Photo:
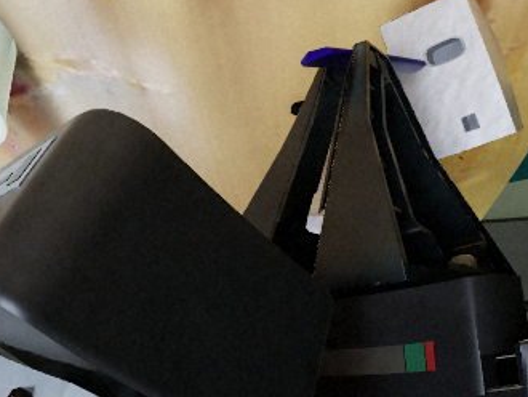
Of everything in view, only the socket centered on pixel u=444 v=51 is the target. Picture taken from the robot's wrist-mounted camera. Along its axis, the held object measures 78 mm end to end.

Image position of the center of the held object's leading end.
[417, 67]

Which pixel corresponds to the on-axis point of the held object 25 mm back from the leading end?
[392, 64]

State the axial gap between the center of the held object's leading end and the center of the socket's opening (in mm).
6.1

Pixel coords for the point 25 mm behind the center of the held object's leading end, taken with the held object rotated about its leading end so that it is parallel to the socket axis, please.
[396, 63]

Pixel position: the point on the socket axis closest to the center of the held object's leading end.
[440, 50]

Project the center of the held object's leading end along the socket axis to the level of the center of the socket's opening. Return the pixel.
[422, 68]

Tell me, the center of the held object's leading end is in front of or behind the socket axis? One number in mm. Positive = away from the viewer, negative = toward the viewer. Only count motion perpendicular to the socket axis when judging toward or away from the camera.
+7.9

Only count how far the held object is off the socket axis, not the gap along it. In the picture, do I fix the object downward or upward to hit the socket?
Fix it upward in the picture.

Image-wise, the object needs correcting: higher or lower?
Higher

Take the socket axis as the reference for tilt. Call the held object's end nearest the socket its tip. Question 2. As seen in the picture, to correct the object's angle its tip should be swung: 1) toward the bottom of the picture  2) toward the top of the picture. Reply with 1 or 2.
1

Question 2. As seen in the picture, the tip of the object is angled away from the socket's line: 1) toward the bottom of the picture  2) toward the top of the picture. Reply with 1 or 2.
2

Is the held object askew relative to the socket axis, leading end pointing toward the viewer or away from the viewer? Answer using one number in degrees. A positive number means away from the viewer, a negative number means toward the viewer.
-3

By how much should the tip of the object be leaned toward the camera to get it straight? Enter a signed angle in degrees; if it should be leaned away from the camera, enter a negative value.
-3°

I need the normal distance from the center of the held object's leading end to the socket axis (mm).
12.2
